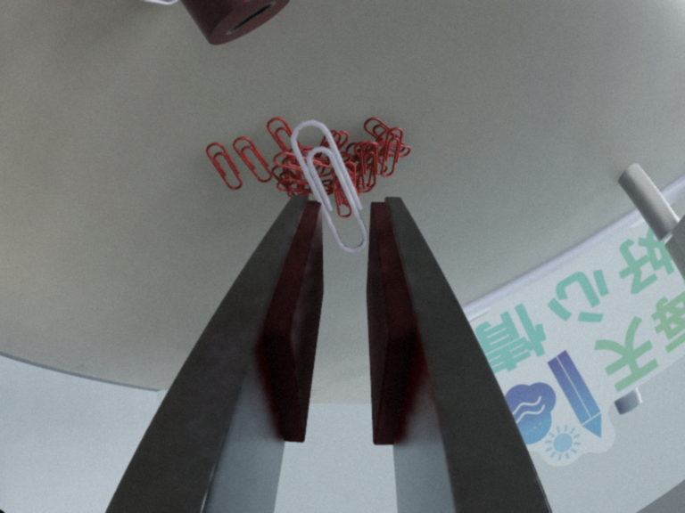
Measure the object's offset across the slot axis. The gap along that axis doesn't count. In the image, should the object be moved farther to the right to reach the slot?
Yes

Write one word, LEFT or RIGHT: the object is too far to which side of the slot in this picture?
LEFT

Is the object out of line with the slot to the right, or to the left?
left

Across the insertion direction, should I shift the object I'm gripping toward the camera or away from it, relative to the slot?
I should shift it toward the camera.

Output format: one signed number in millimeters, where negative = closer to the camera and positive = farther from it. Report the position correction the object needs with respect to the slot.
-3.0

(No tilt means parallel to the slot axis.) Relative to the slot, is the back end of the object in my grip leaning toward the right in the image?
No

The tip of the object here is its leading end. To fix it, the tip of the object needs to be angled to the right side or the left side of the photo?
It needs to be angled to the left side.
